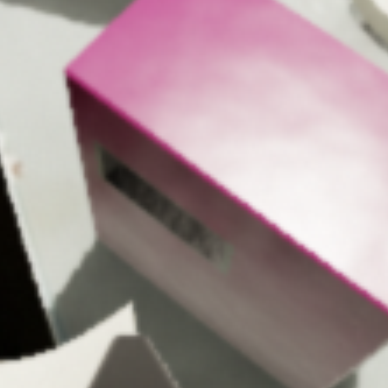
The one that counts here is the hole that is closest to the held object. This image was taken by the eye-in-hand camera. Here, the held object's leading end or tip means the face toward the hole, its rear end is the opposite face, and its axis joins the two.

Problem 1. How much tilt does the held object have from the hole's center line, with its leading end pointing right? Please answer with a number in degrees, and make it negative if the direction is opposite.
-13
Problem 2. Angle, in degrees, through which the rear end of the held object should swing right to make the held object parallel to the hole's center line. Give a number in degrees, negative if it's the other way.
-13
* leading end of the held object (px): (132, 309)
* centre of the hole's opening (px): (161, 209)
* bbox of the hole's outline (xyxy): [99, 145, 226, 269]
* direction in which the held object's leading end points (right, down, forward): [0.43, -0.77, 0.46]
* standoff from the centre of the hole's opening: 15.4 mm
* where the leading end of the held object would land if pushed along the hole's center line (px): (193, 240)
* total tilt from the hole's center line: 14°
